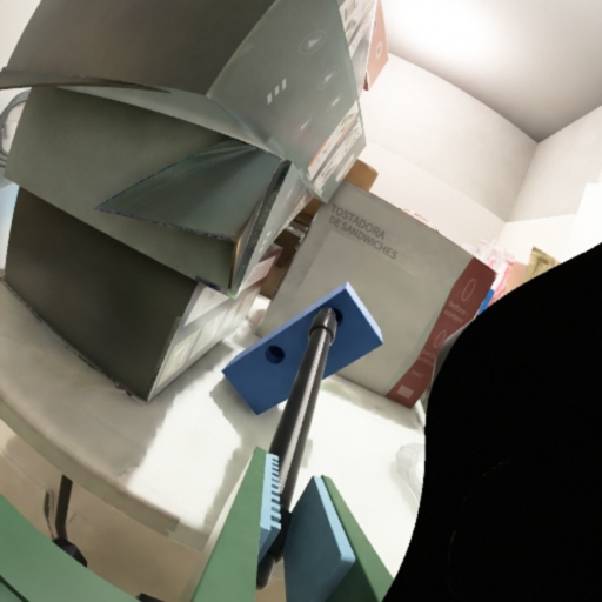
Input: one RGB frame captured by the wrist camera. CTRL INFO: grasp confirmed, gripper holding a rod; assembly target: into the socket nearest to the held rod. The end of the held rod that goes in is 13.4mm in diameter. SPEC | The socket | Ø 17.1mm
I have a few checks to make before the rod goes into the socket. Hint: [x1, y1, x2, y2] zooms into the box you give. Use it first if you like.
[270, 250, 390, 370]
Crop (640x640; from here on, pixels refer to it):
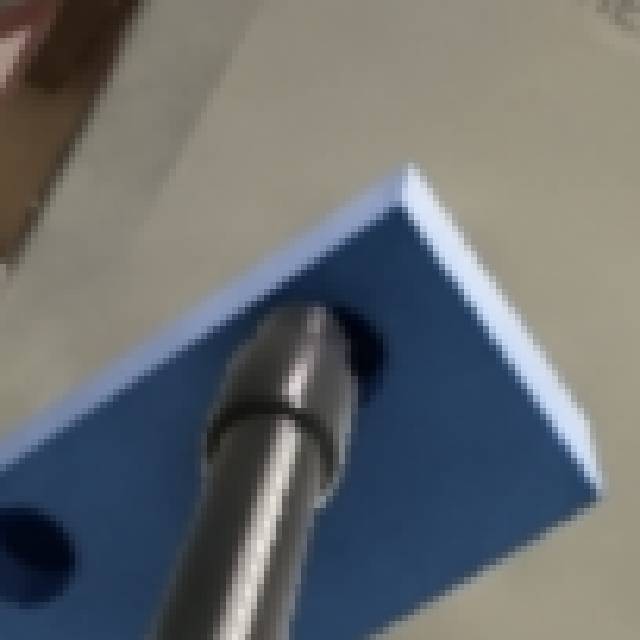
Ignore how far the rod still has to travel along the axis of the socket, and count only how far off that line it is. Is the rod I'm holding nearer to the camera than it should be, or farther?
It's nearer than it should be.
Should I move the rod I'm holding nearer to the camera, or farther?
I should move it farther.
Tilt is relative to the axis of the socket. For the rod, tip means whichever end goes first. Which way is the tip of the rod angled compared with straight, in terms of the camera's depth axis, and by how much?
Toward the camera, 7°
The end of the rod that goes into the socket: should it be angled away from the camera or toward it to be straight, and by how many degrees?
Away from the camera, 7°
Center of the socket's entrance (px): (328, 361)
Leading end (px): (302, 343)
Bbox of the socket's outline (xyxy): [270, 305, 385, 416]
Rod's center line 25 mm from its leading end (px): (282, 414)
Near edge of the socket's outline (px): (346, 307)
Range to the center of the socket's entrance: 24.4 cm
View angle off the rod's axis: 23 deg
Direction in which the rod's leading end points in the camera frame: [0.18, -0.34, 0.92]
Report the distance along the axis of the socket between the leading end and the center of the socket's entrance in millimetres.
Hard to tell at this size: probably 0 to 18 mm. A closer look would help.
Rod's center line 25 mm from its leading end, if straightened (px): (284, 391)
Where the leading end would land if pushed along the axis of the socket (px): (303, 340)
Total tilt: 7 deg
